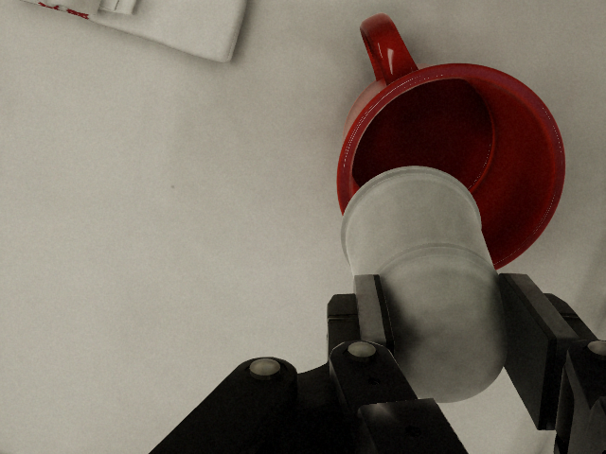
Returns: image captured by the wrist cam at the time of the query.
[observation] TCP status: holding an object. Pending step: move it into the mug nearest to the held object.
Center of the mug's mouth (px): x=452, y=180
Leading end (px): x=409, y=230
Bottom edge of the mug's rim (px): x=444, y=275
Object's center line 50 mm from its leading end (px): x=437, y=313
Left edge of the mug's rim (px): x=348, y=180
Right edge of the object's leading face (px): x=479, y=231
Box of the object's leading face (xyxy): [340, 165, 479, 290]
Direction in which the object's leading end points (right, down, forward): [0.01, -0.42, 0.91]
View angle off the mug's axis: 19 deg
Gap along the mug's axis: 51.1 mm
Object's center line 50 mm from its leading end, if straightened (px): x=438, y=294
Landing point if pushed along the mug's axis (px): x=391, y=189
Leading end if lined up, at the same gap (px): x=484, y=220
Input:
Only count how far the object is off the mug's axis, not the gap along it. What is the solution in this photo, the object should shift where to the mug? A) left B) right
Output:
B
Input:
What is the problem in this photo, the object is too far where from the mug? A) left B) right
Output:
A
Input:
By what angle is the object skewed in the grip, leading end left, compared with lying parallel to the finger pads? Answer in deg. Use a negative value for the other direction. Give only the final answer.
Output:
0
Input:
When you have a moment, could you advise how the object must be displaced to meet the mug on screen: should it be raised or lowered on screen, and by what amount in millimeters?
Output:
Raised, 3.9 mm
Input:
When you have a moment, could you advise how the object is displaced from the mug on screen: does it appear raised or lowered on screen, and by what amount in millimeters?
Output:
Lowered, 3.9 mm
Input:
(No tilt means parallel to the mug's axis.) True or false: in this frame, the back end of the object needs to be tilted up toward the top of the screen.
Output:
True
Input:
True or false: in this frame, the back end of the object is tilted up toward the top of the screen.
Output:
False
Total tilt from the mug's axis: 6 deg
